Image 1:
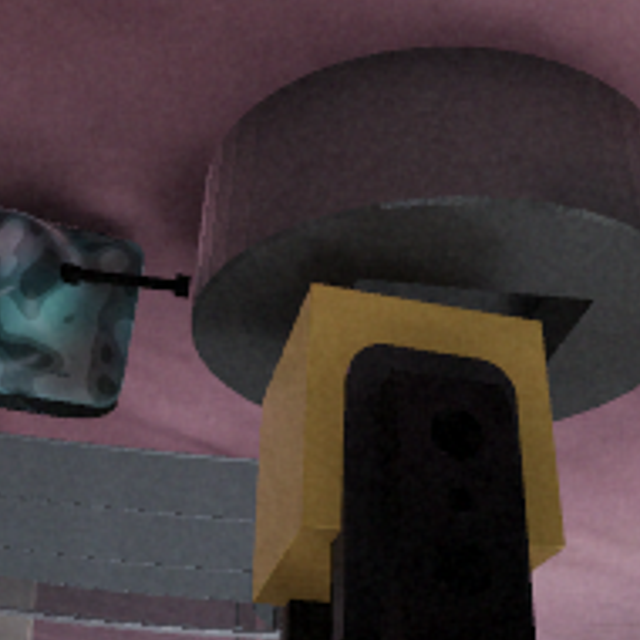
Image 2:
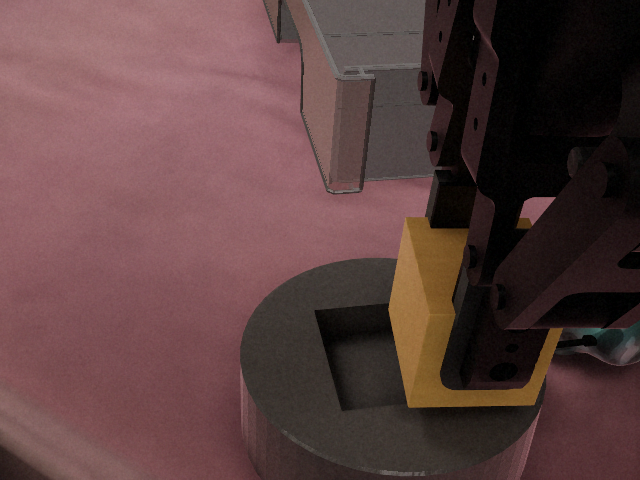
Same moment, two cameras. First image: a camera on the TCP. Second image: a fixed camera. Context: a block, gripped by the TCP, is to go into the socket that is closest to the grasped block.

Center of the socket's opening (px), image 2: x=392, y=350
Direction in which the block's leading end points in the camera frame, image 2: [-0.08, 0.75, 0.65]
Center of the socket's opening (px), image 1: x=447, y=348
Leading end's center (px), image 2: x=457, y=355
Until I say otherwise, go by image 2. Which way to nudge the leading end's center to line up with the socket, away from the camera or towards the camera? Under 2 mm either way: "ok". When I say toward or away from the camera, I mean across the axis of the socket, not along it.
Away
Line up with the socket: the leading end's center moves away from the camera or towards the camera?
Away
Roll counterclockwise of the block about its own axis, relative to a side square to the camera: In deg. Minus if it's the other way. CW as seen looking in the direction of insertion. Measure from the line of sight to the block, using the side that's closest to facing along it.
+23
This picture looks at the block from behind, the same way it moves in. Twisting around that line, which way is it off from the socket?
Clockwise.
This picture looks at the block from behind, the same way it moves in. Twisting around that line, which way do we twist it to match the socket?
Counterclockwise.
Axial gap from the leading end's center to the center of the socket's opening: 11.2 mm
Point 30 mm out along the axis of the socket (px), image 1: x=456, y=519
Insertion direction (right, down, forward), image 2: [-0.04, 0.80, 0.60]
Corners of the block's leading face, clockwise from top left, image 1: x=311, y=281, x=541, y=320, x=455, y=426, x=262, y=400
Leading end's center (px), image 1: x=392, y=364
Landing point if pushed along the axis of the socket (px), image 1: x=391, y=297
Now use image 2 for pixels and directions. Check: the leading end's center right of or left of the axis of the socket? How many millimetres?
17.6 mm right
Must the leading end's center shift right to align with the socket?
No
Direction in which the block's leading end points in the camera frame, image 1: [-0.05, -0.77, 0.64]
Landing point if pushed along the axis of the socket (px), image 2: x=452, y=384
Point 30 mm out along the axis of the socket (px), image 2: x=403, y=268
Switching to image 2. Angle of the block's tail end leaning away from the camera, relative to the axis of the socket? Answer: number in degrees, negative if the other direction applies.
-3
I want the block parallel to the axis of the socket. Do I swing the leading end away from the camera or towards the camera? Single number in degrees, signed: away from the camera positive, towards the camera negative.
-3
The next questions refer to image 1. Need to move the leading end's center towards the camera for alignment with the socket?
No
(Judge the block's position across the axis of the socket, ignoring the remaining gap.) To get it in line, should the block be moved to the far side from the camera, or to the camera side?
To the far side from the camera, 17.8 mm.
